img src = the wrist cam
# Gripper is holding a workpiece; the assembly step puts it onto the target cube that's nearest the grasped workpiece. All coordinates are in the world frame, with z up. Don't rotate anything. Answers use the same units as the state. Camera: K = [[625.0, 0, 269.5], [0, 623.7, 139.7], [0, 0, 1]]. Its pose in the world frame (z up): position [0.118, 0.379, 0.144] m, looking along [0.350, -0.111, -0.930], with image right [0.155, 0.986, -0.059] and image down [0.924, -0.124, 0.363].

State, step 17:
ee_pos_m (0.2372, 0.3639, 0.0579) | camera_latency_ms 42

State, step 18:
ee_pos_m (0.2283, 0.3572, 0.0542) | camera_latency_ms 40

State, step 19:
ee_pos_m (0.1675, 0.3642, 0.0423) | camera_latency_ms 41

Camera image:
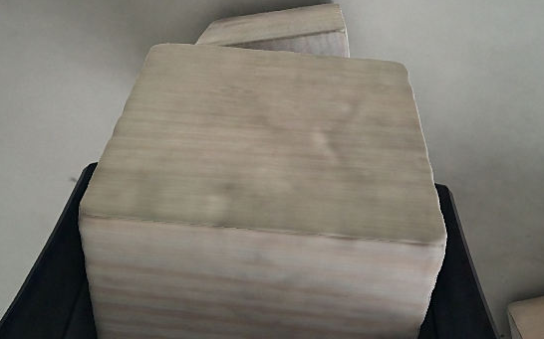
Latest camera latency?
41 ms

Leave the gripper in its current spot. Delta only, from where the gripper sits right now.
(0.0000, 0.0000, 0.0000)
